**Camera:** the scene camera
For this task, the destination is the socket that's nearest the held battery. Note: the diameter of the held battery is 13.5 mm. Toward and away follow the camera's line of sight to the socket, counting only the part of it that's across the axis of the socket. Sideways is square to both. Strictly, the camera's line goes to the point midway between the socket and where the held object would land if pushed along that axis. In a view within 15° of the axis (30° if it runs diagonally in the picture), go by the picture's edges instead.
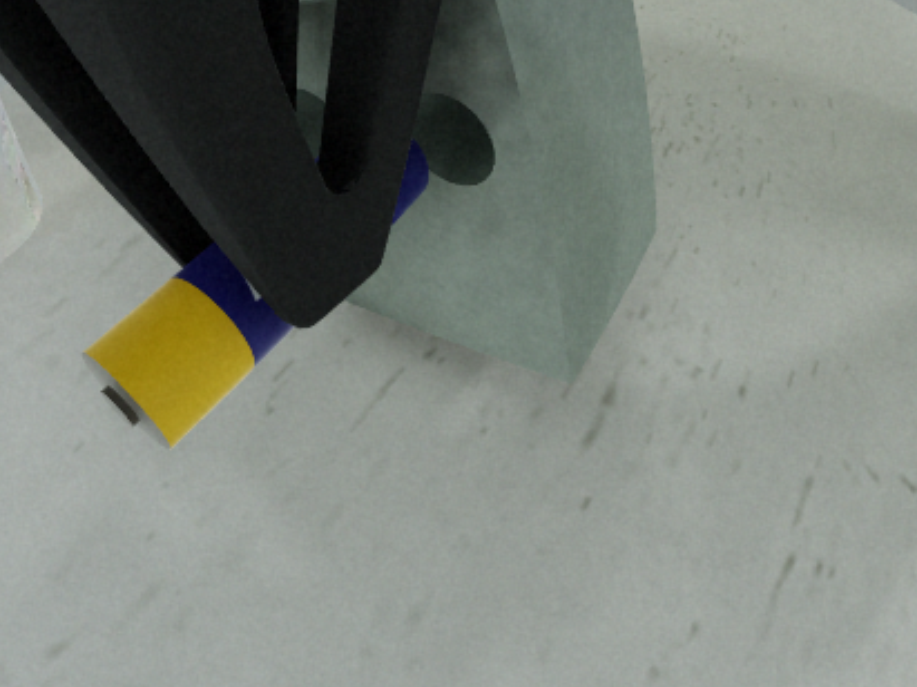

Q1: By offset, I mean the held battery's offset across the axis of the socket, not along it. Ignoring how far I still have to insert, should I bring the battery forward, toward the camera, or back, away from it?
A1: I should bring it forward.

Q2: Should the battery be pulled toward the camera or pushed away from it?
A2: pulled

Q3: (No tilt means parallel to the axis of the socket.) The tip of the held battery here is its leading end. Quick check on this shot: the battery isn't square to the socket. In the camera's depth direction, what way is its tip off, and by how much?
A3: Away from the camera, 6°

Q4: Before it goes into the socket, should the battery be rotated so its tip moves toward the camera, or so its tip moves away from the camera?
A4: It should be rotated so its tip moves toward the camera.

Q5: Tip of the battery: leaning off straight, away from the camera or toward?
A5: Away
